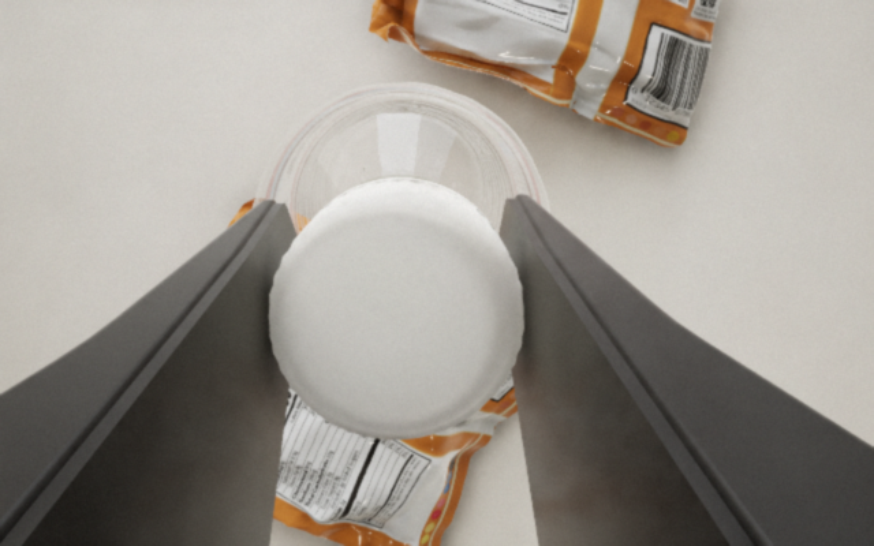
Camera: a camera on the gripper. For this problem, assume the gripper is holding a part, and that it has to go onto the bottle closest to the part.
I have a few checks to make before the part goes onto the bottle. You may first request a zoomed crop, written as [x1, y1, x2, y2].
[200, 70, 560, 430]
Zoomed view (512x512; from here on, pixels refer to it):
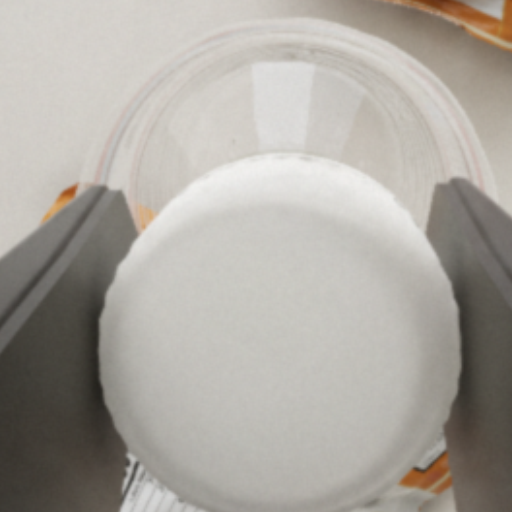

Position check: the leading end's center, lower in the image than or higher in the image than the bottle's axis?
higher

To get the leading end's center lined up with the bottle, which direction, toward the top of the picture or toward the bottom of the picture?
down

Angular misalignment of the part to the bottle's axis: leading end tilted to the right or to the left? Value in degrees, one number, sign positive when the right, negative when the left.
0

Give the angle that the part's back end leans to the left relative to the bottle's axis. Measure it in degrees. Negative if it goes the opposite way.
0

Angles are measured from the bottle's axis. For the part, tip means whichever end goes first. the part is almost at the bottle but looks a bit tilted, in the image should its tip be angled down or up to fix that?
its tip should be angled down.

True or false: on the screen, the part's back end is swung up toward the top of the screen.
False

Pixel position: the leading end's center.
[285, 312]

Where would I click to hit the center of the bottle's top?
[285, 274]

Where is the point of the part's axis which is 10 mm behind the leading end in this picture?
[283, 344]

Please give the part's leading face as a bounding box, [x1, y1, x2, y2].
[126, 153, 441, 459]

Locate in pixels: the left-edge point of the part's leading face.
[125, 313]

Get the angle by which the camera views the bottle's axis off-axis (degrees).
11°

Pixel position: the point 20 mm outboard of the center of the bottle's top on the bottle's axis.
[283, 313]

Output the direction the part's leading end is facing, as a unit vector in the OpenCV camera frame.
[-0.04, -0.23, 0.97]

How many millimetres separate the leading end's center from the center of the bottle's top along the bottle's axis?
Hard to tell when looking along the axis: about 23 to 35 mm. A side view would settle it.

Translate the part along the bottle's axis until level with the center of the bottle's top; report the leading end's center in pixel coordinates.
[287, 261]

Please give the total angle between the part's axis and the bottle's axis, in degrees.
2°
